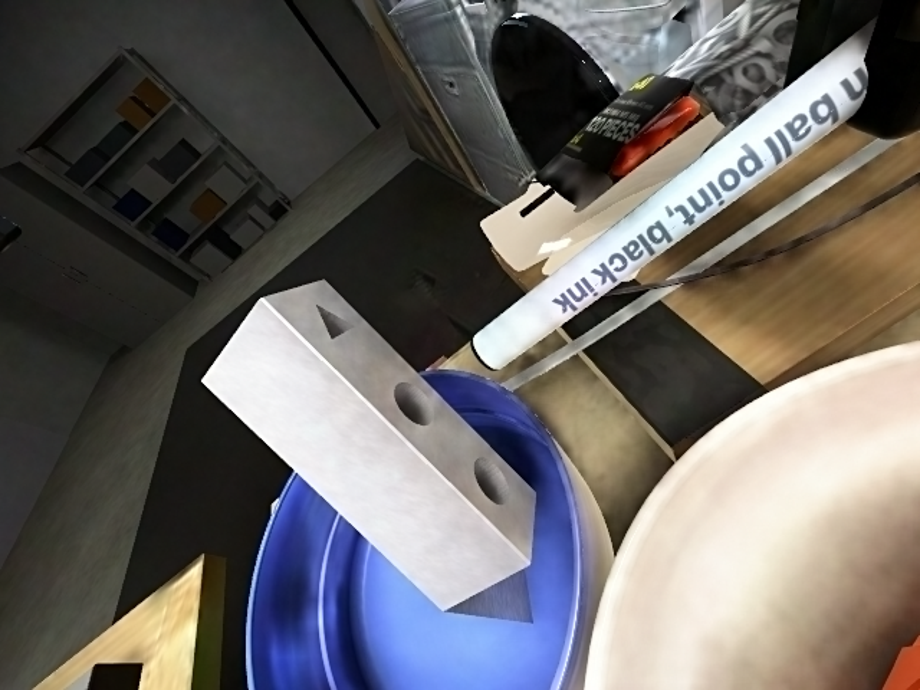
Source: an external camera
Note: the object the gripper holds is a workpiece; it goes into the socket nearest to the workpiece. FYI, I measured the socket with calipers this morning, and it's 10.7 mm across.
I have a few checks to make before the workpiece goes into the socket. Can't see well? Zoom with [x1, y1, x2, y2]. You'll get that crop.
[280, 200, 620, 540]
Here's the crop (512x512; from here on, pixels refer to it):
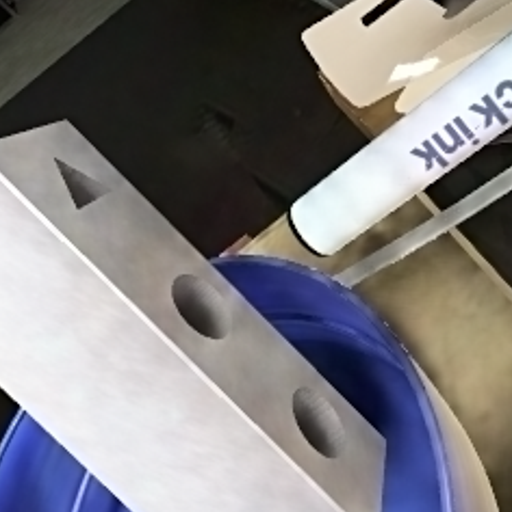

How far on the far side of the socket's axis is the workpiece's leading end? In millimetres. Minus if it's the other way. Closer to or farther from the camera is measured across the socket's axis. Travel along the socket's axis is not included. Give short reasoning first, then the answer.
Leading end at (305, 234), socket at (203, 306)
Gap along the axis ≈ 16.6 mm
Pushed straight in, it lands at (225, 304)
Its miss has a component of 17.7 px away from the camera
Scale that way ≈ 3.89 px/mm
Offset = 17.7 / 3.89 = 4.6 mm
Final answer: 4.6
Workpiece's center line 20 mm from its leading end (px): (429, 140)
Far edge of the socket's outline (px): (218, 292)
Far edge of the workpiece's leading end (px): (314, 226)
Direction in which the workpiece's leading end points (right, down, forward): [-0.71, 0.57, 0.41]
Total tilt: 4°
